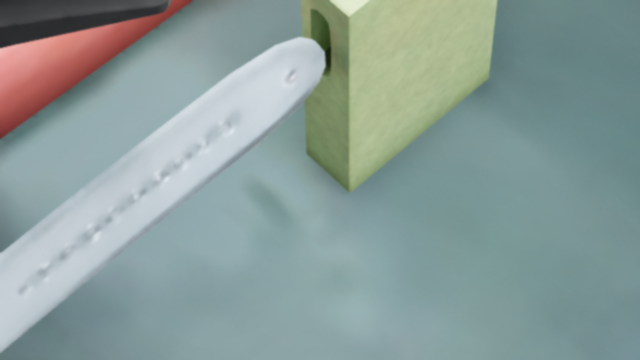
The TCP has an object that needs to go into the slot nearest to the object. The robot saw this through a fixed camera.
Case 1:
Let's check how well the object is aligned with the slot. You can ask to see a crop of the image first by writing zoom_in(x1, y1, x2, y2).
zoom_in(110, 0, 430, 320)
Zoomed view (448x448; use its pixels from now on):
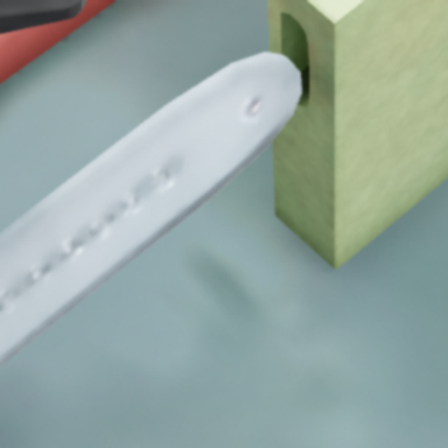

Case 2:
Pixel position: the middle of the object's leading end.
(296, 70)

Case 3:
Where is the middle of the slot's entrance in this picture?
(295, 61)

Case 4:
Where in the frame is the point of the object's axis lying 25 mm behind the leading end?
(184, 156)

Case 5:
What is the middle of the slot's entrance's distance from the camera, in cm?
45.6 cm

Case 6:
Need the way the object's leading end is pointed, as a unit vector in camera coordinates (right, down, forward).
[0.73, -0.59, 0.35]

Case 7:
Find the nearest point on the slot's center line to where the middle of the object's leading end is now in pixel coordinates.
(286, 69)

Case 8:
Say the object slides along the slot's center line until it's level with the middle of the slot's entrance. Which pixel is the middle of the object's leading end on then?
(305, 63)

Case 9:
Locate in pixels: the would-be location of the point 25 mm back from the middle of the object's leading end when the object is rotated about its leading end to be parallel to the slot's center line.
(184, 158)

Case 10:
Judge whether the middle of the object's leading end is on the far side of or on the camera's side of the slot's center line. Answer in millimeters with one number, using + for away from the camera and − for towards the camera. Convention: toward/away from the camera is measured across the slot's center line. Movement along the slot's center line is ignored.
-3.1

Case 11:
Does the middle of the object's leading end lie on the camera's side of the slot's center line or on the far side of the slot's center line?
Camera's side

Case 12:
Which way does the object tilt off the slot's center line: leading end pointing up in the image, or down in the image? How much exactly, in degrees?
0.4° down

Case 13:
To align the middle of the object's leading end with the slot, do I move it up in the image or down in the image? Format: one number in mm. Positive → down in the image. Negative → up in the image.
-1.2

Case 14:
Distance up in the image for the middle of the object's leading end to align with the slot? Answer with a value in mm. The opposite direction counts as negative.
1.2

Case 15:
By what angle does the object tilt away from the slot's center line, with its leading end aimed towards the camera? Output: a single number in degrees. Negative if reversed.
-0.6

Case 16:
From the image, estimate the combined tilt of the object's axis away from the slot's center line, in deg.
0.8
